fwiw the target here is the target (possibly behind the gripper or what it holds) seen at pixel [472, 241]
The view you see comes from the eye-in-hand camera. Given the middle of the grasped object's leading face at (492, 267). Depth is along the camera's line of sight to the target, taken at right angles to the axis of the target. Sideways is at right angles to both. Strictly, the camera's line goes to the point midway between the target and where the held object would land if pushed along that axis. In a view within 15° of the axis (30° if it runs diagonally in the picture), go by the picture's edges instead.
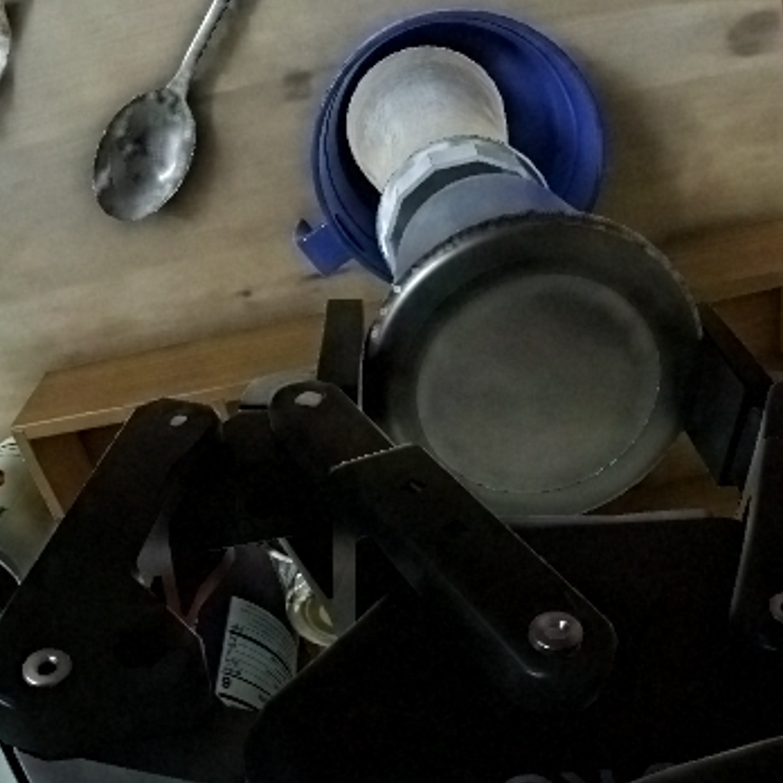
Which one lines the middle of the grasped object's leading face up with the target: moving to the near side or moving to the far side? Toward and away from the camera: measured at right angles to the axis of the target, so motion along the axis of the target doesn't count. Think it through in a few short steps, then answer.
Leading end at (492, 267), target at (472, 241)
Gap along the axis ≈ 2.9 mm
Pushed straight on, it lands at (490, 262)
Its miss has a component of 26.5 px to the far side
Scale that way ≈ 3.7 px/mm
Offset = 26.5 / 3.7 = 7.2 mm
Answer: near side
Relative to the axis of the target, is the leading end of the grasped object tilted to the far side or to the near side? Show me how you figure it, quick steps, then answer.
If it were straight, the grasped object would be seen about 24° from end-on
It's seen about 22° from end-on
Its tail end leans 24 - 22 = 2° to the near side, so its leading end points to the far side
Answer: far side
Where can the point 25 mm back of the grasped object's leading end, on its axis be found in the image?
(508, 306)
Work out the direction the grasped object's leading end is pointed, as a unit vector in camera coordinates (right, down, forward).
[0.03, -0.39, 0.92]
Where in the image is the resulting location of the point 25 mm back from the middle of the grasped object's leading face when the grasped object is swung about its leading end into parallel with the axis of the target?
(509, 309)
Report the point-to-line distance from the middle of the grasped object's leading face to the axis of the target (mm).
7.5 mm
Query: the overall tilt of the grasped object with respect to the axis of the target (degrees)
2°
